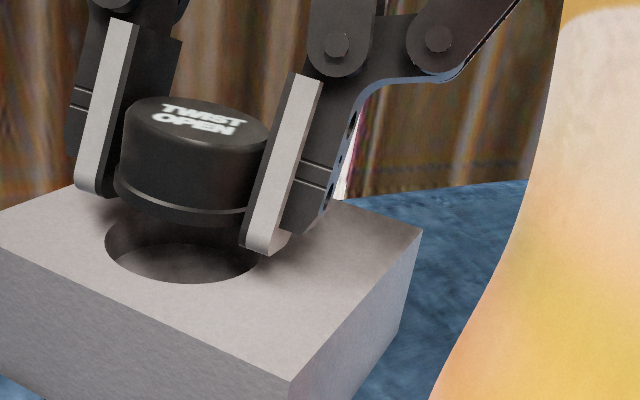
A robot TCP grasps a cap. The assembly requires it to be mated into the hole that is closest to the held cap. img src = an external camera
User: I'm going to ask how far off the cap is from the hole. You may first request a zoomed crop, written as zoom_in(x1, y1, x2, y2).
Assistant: zoom_in(0, 10, 330, 340)
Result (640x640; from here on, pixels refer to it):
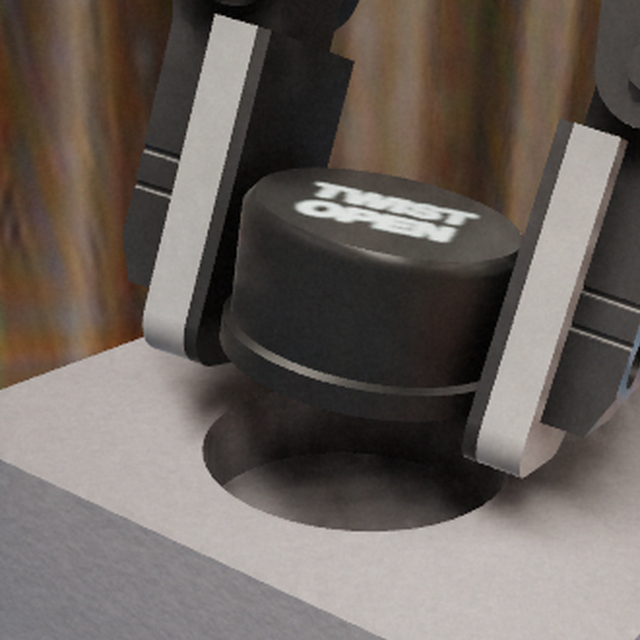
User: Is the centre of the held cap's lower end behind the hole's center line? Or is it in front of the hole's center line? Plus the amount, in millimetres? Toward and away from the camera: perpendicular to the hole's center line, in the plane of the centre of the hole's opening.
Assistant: in front, 0.2 mm
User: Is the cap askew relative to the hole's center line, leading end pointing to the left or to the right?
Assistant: left
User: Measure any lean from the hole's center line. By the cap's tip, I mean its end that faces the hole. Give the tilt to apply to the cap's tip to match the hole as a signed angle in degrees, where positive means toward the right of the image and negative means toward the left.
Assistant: +5.1°
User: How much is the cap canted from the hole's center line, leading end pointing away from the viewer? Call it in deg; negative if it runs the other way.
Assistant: -1.0
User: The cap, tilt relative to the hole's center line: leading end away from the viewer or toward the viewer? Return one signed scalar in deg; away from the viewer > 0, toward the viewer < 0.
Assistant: -1.0
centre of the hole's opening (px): [360, 450]
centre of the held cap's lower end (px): [369, 354]
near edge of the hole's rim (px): [353, 531]
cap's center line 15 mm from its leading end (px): [392, 230]
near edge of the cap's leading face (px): [364, 418]
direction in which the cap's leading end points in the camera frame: [-0.24, 0.90, 0.37]
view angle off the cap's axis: 66.6 degrees
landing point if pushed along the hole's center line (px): [361, 451]
